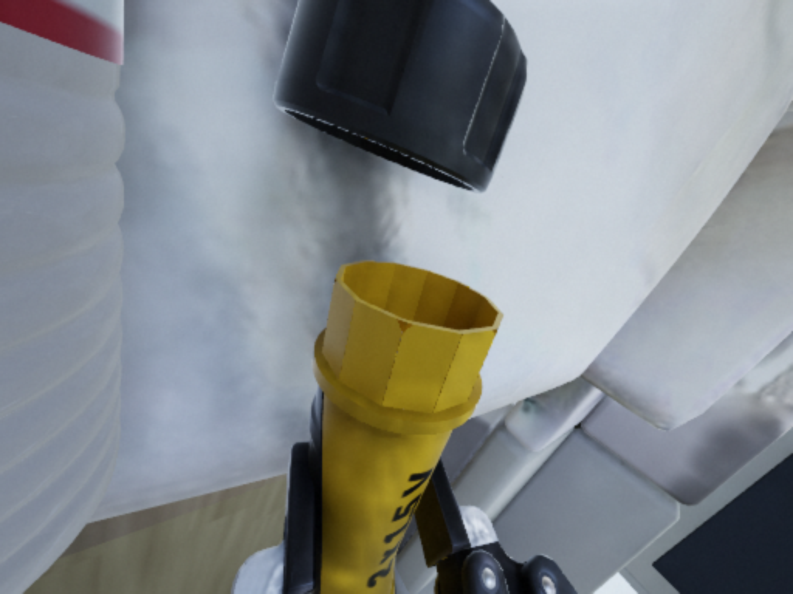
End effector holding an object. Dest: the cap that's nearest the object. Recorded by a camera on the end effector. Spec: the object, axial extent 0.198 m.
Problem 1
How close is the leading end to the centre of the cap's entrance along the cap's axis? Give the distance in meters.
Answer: 0.0277 m

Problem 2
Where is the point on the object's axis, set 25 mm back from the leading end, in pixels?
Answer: x=397, y=364

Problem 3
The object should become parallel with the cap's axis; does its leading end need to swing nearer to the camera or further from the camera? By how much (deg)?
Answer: 1° nearer

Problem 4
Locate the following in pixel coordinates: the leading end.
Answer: x=419, y=288

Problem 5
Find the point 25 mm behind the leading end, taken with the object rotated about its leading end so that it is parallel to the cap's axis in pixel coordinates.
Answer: x=388, y=360

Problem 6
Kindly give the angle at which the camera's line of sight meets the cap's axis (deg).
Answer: 87

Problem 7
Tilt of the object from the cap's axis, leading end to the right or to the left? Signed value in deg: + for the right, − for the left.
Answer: -7

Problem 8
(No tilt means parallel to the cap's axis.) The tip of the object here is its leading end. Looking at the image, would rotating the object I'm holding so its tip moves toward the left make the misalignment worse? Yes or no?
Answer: Yes

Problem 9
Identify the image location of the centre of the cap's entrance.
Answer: x=385, y=154

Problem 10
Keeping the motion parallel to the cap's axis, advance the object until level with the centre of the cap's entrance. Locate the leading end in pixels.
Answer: x=465, y=186

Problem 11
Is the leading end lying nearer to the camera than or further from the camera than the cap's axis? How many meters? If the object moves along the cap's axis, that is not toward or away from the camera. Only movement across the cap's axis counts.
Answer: Unclear from this view: probably between 0.0100 m nearer and 0.0010 m further. A closer look or another angle would help.

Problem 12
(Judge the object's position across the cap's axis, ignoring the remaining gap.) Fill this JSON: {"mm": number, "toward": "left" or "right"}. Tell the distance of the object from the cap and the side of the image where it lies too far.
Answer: {"mm": 20.6, "toward": "right"}

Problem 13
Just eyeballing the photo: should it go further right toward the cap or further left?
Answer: It should go further left.

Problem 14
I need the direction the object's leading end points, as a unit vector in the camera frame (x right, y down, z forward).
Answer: [0.24, -0.90, -0.36]
